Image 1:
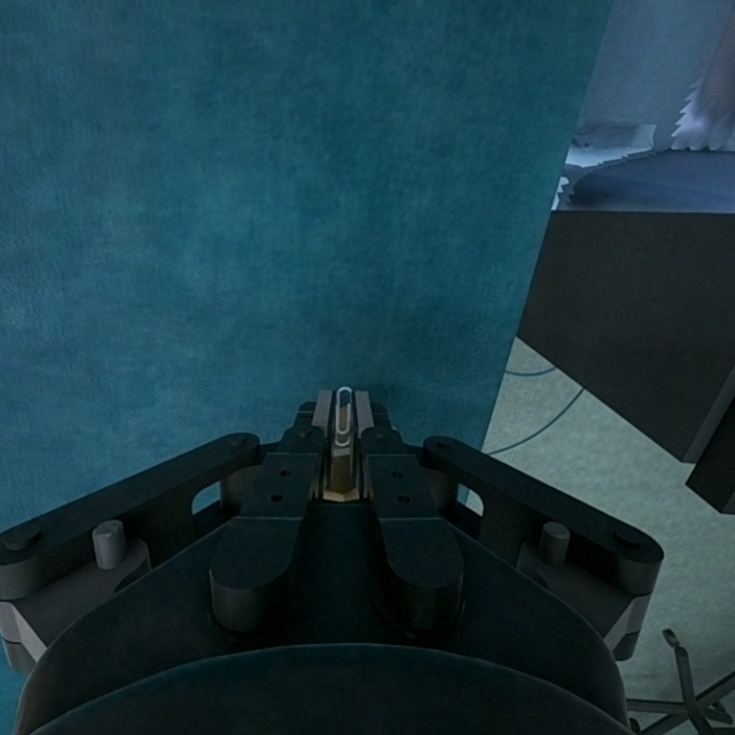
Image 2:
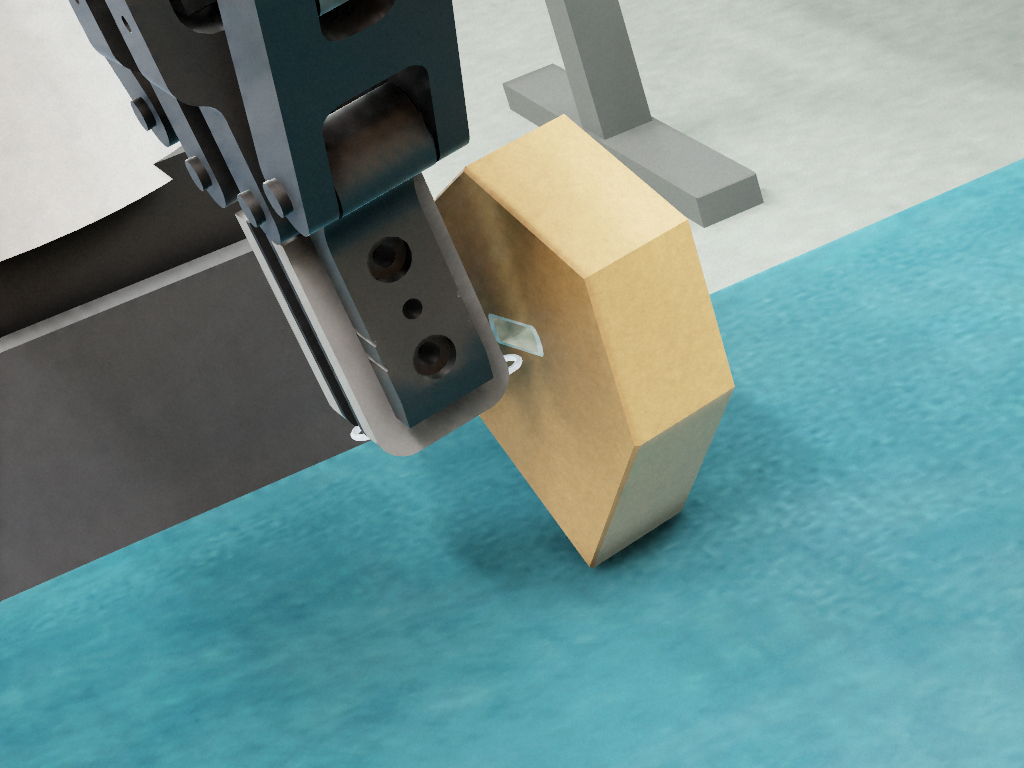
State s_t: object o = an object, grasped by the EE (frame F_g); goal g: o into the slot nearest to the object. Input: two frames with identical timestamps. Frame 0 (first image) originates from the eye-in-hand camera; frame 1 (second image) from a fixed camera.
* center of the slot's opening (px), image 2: [515, 334]
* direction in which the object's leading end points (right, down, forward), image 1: [-0.05, 0.93, 0.37]
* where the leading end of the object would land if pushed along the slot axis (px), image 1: [342, 447]
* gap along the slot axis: 1 mm
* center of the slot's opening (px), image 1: [343, 451]
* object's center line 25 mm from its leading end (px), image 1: [343, 393]

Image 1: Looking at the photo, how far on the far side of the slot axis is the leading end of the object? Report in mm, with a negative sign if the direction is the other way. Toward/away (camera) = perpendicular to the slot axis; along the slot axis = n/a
3

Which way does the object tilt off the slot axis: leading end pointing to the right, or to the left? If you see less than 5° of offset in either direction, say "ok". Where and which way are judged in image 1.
left

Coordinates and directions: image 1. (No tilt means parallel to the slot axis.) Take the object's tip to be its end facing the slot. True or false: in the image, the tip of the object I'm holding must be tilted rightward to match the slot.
True

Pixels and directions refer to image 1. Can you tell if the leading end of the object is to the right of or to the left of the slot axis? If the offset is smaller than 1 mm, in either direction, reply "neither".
neither
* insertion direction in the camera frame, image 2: [0.77, -0.46, 0.44]
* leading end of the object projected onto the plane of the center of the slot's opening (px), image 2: [523, 354]
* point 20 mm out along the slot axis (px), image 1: [336, 410]
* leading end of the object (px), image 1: [342, 446]

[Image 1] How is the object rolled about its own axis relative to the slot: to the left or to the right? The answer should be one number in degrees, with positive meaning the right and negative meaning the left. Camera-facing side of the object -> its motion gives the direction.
4.7

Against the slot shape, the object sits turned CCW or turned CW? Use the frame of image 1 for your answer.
CCW
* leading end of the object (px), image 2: [519, 357]
